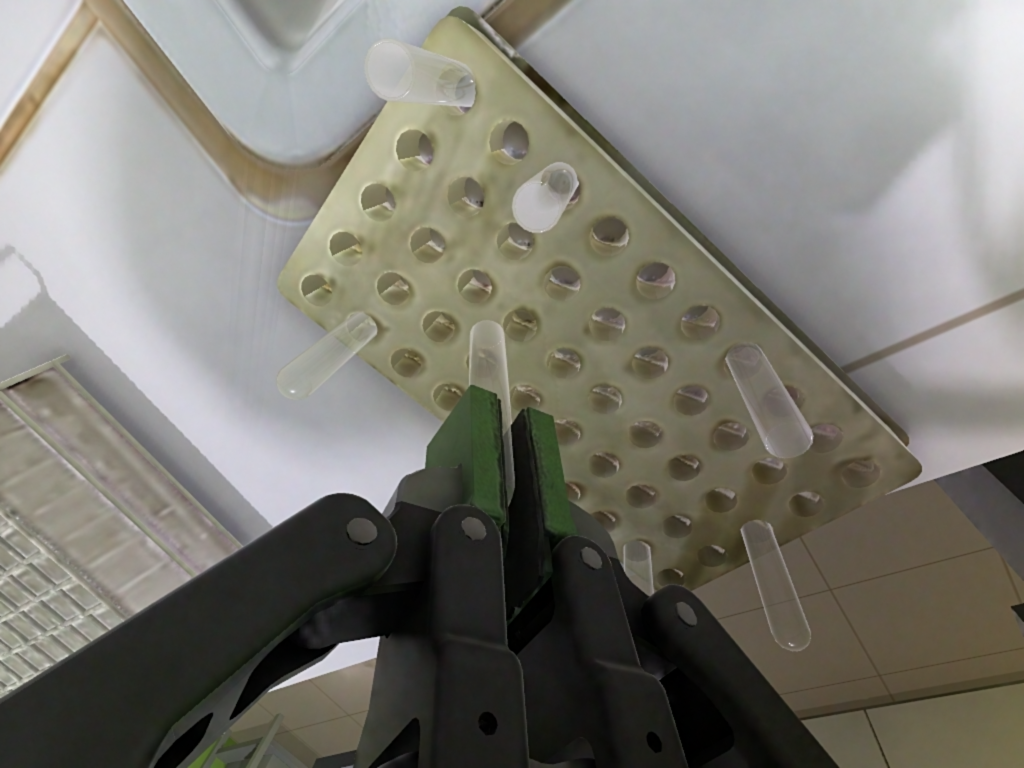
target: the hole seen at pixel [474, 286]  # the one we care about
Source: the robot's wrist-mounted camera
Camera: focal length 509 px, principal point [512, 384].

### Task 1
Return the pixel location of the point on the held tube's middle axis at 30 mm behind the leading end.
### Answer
[488, 390]
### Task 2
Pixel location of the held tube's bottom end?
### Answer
[487, 334]
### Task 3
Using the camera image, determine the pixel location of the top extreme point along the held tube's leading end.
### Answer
[486, 319]
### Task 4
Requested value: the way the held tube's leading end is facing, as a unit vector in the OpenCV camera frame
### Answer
[-0.06, -0.60, 0.80]
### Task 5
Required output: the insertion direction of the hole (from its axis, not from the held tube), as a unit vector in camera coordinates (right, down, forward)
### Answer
[0.18, -0.46, 0.87]
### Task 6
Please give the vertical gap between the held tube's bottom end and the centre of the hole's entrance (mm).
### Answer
15.8 mm
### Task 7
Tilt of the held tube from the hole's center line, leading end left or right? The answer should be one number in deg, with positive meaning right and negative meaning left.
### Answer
-13
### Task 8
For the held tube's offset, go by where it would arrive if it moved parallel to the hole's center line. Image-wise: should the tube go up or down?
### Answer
Up
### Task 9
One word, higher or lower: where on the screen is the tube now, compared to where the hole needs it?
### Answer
lower
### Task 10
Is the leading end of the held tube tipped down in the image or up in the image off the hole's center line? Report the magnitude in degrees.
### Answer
Up, 10°
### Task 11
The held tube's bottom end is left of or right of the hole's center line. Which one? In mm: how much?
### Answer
Right, 7.8 mm
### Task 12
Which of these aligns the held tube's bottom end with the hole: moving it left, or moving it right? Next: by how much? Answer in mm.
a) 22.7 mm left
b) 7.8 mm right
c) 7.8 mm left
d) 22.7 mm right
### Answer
c
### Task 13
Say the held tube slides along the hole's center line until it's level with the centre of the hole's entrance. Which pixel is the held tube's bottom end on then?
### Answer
[496, 317]
